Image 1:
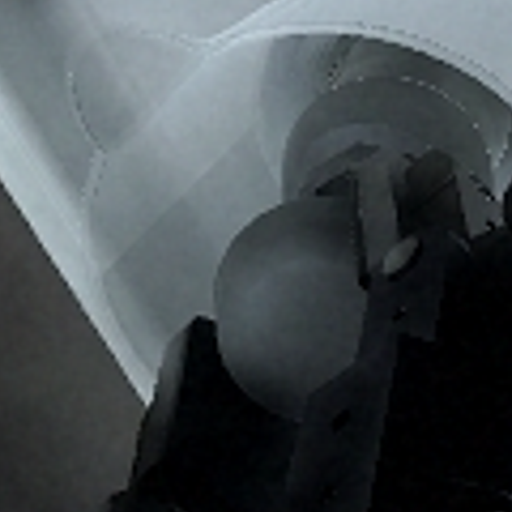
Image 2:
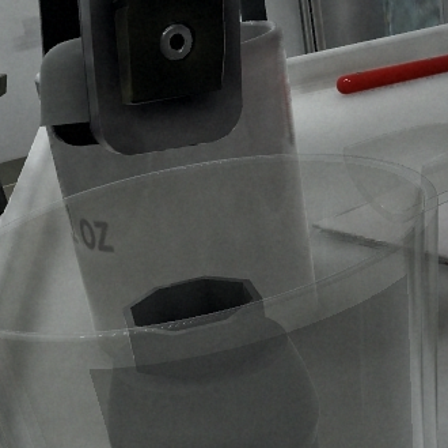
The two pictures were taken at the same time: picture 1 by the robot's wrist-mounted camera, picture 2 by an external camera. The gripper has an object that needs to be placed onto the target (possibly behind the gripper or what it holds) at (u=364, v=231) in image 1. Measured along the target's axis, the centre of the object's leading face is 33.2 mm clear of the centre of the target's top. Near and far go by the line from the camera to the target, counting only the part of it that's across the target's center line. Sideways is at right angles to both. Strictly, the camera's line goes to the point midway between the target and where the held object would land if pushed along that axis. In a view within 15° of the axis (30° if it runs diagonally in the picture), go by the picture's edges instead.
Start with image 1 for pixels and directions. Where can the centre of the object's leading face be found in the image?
[325, 298]
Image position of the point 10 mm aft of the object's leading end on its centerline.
[324, 333]
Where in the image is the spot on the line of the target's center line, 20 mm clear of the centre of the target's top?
[339, 284]
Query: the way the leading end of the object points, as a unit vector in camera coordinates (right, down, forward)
[-0.06, -0.31, 0.95]
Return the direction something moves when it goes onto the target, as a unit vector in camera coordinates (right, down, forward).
[0.14, -0.31, 0.94]
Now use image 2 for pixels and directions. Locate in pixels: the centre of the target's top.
[190, 303]
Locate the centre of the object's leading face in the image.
[133, 116]
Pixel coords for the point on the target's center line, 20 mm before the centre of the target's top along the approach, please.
[169, 193]
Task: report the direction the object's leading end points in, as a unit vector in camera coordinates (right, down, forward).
[0.10, 0.98, 0.19]
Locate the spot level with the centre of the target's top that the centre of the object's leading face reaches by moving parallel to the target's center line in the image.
[170, 301]
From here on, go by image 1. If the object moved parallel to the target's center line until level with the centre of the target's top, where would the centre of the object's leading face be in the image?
[368, 206]
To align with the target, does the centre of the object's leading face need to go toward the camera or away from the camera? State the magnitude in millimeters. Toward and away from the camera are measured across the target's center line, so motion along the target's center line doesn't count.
4.3 mm away
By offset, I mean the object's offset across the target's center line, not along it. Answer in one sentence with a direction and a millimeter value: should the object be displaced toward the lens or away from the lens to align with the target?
It should be displaced 4.3 mm away from the lens.
